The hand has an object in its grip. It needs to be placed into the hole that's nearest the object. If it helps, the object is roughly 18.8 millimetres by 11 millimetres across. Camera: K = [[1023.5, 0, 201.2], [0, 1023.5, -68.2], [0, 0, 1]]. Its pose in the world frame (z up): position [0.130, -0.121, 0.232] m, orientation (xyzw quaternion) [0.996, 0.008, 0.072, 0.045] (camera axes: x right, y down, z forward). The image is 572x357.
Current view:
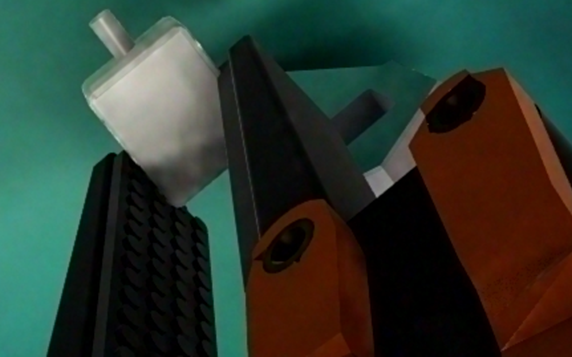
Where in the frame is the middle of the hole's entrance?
(336, 133)
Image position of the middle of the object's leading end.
(216, 164)
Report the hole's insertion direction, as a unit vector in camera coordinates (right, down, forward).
[0.59, 0.79, 0.16]
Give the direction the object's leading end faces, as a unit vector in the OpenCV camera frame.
[0.60, 0.78, 0.17]
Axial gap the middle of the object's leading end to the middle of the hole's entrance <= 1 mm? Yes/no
no
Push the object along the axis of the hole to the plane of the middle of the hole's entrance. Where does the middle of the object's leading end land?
(271, 234)
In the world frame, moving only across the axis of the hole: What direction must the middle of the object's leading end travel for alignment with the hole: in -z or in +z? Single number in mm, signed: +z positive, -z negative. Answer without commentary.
-15.8
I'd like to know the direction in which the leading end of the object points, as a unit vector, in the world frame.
[0.62, -0.78, -0.02]
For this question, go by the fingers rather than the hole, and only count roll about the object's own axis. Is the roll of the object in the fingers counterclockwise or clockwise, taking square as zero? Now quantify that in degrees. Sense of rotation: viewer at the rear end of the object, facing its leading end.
counterclockwise, 14 degrees
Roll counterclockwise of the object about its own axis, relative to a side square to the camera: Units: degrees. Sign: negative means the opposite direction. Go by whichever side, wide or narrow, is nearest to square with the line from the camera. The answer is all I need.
0
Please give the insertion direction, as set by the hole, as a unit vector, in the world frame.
[0.62, -0.79, 0.00]
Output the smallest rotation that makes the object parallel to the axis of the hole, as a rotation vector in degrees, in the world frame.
[-1, -1, 0]
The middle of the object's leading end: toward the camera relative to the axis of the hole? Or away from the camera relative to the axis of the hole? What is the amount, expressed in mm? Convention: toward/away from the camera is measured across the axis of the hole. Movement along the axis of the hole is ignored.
toward, 15.6 mm
